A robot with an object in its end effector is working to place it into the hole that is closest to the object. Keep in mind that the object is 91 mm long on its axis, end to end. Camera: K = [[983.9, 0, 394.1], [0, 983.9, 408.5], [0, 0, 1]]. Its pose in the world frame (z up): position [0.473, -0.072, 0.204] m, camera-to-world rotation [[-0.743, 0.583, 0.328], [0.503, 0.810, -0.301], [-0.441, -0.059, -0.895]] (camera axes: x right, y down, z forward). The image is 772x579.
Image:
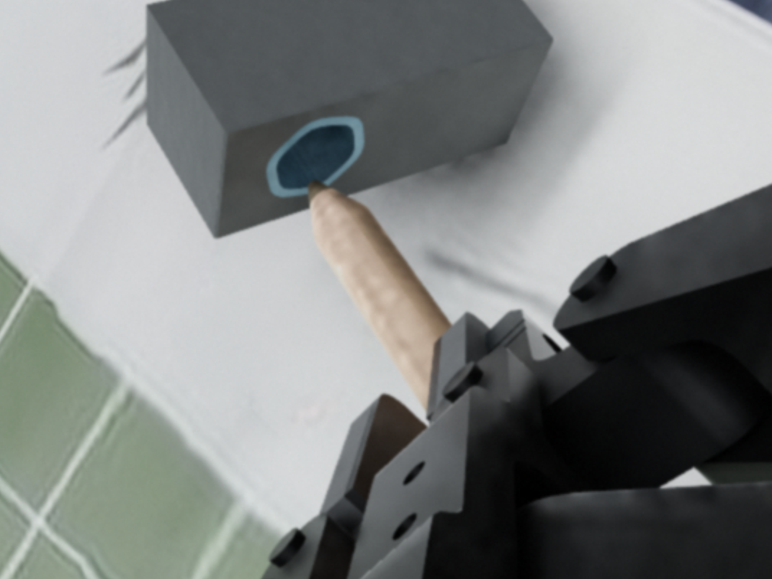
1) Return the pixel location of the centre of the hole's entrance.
[316, 157]

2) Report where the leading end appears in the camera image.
[313, 185]

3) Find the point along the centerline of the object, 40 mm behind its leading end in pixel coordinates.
[412, 329]

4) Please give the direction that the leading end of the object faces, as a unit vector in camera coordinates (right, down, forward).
[-0.46, -0.73, 0.51]

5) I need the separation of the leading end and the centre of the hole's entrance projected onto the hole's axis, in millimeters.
3.2 mm

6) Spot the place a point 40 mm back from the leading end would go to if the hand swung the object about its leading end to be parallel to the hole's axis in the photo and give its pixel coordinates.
[421, 352]

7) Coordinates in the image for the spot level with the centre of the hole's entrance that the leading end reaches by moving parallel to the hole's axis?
[305, 173]

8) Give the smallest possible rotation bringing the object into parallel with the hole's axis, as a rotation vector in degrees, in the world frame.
[-12, 0, -5]

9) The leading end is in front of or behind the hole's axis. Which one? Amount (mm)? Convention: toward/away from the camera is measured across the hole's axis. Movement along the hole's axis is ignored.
Behind, 2.5 mm

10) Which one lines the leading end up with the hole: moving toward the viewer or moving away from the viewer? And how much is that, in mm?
Toward, 2.5 mm

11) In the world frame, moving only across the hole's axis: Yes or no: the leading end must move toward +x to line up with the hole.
No

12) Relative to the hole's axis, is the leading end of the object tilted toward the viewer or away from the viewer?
Away

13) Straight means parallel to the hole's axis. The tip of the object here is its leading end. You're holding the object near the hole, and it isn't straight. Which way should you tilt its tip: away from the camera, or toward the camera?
toward

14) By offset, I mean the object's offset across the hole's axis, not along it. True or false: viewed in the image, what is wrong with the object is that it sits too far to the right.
False

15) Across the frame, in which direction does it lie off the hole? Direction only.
left

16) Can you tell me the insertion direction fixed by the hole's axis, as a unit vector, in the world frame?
[0.00, -1.00, 0.00]

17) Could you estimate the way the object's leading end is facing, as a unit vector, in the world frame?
[0.09, -0.97, -0.21]

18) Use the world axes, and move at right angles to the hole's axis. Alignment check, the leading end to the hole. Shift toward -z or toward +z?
+z
